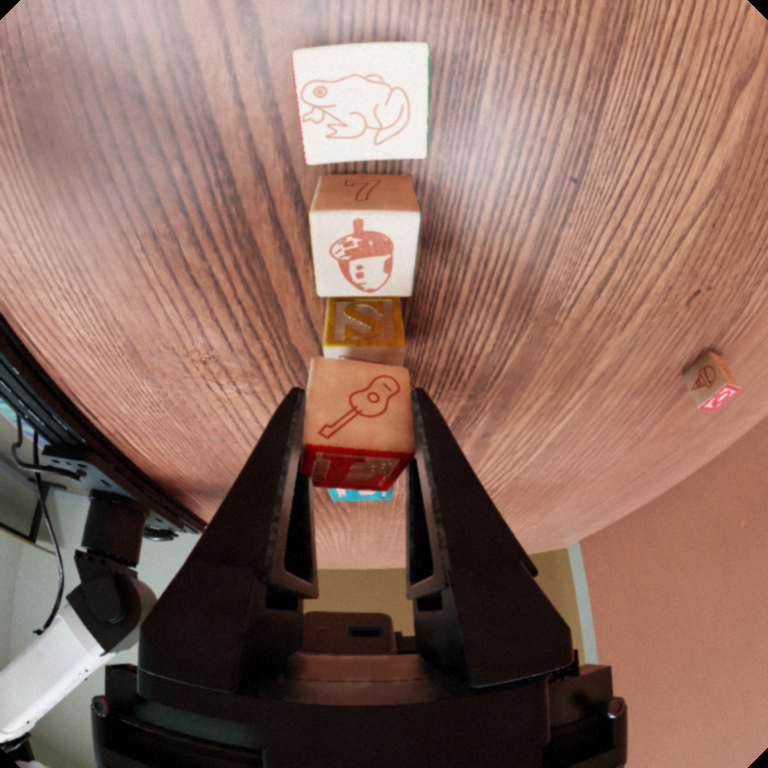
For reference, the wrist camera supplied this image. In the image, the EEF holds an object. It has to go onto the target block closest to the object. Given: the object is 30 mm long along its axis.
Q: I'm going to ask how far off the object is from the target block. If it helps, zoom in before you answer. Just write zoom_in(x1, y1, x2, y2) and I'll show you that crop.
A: zoom_in(230, 250, 500, 520)
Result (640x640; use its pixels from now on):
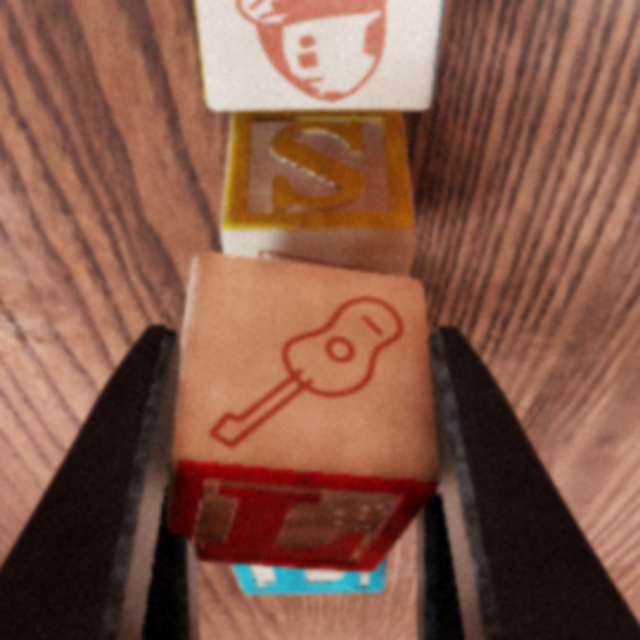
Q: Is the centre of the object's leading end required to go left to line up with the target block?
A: no
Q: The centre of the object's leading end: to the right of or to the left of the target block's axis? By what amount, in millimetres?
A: left, 4 mm
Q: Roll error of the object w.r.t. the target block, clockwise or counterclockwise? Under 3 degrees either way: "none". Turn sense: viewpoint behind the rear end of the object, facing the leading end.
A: clockwise
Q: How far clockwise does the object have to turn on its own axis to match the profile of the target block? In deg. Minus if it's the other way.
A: -12
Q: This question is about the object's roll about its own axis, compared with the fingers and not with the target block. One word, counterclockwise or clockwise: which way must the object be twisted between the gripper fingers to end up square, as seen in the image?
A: counterclockwise
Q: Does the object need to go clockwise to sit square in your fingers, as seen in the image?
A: No
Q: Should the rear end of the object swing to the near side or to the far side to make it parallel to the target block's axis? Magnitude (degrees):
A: 0 degrees
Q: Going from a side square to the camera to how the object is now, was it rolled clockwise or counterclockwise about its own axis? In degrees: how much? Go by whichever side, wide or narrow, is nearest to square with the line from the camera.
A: clockwise, 10 degrees
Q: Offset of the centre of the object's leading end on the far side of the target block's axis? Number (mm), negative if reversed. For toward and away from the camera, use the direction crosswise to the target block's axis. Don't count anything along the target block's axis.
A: -13
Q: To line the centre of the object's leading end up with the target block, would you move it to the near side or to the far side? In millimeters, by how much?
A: far side, 13 mm
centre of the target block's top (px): (318, 291)
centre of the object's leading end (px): (290, 329)
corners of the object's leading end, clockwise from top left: (194, 244), (425, 275), (367, 395), (175, 375)
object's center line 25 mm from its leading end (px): (289, 492)
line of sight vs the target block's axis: 52 degrees
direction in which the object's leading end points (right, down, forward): [-0.04, -0.80, 0.60]
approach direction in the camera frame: [-0.04, -0.80, 0.60]
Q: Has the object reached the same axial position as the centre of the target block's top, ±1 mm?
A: no
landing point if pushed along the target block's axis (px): (292, 238)
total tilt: 0 degrees
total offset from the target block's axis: 14 mm
